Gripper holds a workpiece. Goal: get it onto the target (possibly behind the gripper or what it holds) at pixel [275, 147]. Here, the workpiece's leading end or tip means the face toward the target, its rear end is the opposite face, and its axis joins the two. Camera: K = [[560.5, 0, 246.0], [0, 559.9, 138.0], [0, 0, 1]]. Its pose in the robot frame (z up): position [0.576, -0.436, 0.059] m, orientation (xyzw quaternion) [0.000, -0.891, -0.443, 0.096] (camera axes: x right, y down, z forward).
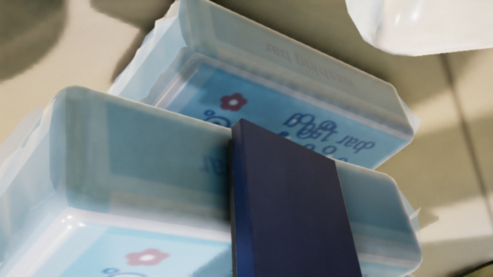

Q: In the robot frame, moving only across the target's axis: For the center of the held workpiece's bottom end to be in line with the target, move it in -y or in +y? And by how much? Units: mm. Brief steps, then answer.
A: Move right ≈ 22.2 mm, along [-0.98, -0.20, 0.00]
Move away from the camera ≈ 32.8 mm, along [-0.20, 0.98, 0.00]
y: 22.2 × -0.2 + 32.8 × 0.98 = 27.7 mm
Answer: +y, 27.7 mm
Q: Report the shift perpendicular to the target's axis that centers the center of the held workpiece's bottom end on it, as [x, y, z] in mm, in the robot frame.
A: [-28.3, 27.7, 0.0]
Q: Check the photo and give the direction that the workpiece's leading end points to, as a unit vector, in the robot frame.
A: [0.01, -0.05, -1.00]
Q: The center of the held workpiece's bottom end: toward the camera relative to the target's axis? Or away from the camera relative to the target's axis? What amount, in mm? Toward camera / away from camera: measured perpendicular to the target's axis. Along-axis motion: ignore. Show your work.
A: Leading end at (205, 184), target at (275, 147)
Gap along the axis ≈ 29.4 mm
Pushed straight on, it lands at (192, 98)
Its miss has a component of 64.2 px toward the camera
Scale that way ≈ 1.96 px/mm
Offset = 64.2 / 1.96 = 32.8 mm
Answer: Toward, 32.8 mm
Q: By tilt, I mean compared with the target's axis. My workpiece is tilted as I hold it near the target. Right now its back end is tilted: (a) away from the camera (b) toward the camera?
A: a
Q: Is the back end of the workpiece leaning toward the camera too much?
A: No
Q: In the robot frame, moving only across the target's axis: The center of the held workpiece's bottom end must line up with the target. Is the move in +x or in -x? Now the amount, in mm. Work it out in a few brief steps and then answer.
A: Move right ≈ 22.2 mm, along [-0.98, -0.20, 0.00]
Move away from the camera ≈ 32.8 mm, along [-0.20, 0.98, 0.00]
x: 22.2 × -0.98 + 32.8 × -0.2 = -28.3 mm
Answer: -x, 28.3 mm
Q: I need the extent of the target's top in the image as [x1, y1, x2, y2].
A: [114, 55, 417, 207]
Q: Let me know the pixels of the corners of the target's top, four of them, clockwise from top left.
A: (195, 55), (417, 141), (327, 207), (114, 154)
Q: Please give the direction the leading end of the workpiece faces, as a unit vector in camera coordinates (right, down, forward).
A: [-0.18, -0.82, 0.55]
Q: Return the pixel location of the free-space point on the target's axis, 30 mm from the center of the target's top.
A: (295, 226)
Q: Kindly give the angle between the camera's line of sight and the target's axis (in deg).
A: 55°
